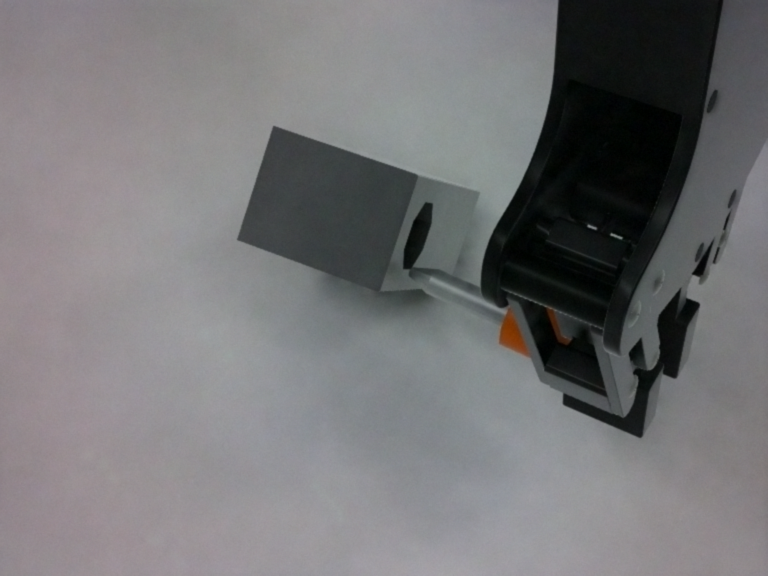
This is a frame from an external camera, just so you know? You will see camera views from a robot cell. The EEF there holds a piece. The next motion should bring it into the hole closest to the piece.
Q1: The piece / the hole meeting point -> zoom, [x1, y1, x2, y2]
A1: [370, 110, 680, 420]
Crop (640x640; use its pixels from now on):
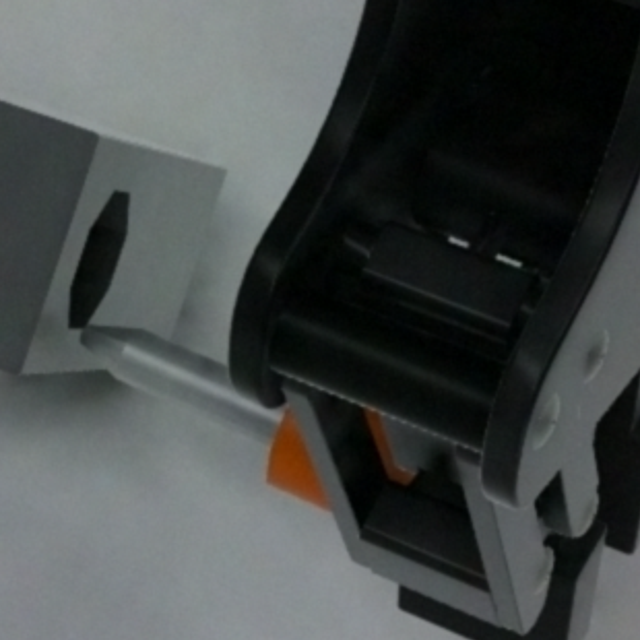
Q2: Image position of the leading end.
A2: [82, 332]
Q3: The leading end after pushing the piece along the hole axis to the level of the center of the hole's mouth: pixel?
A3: [64, 326]
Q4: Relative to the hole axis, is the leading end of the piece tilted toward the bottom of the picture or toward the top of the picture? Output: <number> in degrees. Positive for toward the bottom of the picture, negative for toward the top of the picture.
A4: -4
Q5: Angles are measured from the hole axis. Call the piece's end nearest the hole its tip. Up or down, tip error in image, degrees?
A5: Up 4°
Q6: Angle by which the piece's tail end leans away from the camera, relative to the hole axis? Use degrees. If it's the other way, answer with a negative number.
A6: -3
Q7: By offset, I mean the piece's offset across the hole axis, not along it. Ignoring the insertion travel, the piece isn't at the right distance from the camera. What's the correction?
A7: Move it farther from the camera.
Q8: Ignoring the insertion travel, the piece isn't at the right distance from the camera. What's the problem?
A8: It's too close to the camera.
